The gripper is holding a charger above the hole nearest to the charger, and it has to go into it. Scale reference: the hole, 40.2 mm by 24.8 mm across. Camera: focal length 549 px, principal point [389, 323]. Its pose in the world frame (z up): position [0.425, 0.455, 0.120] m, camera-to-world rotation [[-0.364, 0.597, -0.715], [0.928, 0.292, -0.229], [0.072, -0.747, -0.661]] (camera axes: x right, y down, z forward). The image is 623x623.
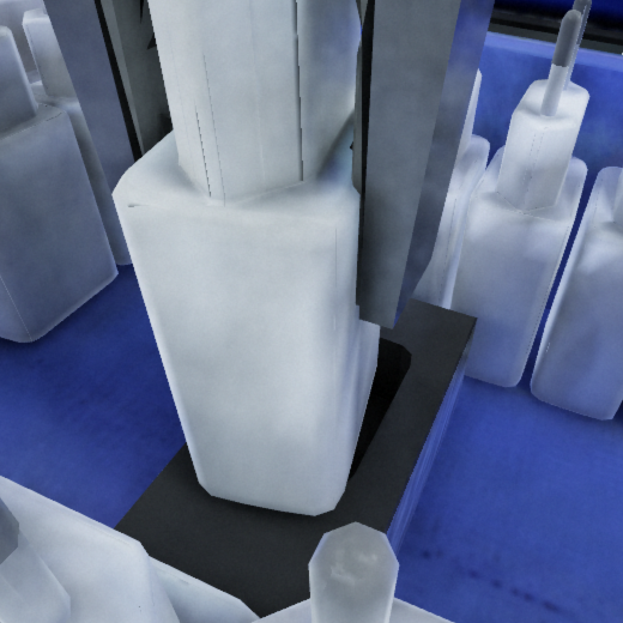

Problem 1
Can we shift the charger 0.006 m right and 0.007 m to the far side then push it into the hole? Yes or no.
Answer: No. Roll the charger 12 degrees clockwise, as seen from its top. Then make that move, and slide it straight in.
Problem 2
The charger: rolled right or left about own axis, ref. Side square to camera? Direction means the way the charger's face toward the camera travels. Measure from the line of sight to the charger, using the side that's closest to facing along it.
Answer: Left
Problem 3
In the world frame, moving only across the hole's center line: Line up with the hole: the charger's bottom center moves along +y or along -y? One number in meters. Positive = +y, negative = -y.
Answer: 0.002
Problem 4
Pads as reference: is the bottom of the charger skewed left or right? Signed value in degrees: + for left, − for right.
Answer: 0
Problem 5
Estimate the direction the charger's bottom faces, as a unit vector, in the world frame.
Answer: [-0.02, -0.01, -1.00]
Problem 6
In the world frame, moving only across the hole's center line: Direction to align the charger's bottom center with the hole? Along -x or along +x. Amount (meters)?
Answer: 0.009 m -x
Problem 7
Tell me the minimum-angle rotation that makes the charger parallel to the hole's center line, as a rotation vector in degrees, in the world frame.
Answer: [0, -1, 0]
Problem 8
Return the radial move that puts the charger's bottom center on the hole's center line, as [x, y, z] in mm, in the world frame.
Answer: [-8.7, 1.7, 0.0]
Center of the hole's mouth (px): [327, 394]
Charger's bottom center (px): [298, 413]
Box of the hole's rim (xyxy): [214, 317, 418, 500]
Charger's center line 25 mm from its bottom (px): [291, 313]
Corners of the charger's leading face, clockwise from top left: [270, 331], [381, 350], [336, 525], [189, 496]
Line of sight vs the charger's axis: 38 degrees
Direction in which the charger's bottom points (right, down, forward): [-0.07, 0.73, 0.68]
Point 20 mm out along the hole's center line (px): [327, 318]
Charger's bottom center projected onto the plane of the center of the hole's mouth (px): [298, 423]
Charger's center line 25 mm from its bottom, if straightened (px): [292, 311]
